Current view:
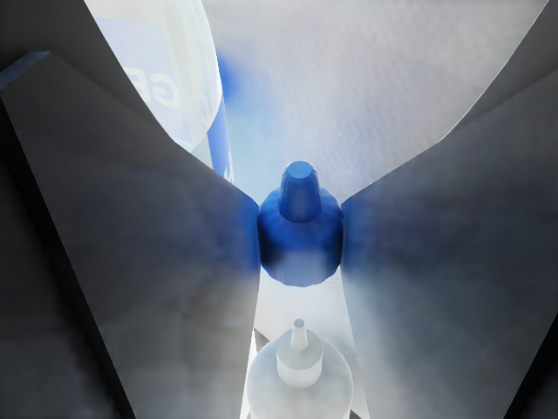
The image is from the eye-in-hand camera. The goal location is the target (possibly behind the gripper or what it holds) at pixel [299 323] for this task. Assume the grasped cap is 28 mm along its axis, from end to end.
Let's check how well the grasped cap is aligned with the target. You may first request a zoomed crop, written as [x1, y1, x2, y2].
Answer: [150, 80, 450, 380]
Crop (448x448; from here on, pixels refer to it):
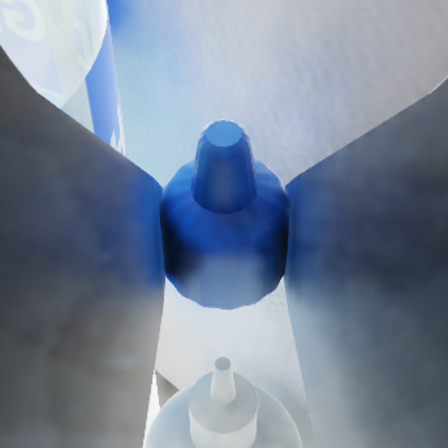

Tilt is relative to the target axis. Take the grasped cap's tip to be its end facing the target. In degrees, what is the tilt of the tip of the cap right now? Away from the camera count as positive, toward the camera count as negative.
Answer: +9°

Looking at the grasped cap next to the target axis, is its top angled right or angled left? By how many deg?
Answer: 0°
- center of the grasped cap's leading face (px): [224, 252]
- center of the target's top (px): [222, 363]
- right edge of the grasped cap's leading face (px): [289, 252]
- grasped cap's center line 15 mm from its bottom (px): [224, 195]
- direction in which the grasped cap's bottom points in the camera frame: [0.04, 0.60, 0.80]
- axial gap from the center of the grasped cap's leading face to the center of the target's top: 32 mm
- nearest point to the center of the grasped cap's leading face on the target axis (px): [222, 253]
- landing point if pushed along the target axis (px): [225, 362]
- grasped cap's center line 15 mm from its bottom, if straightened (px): [224, 183]
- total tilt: 9°
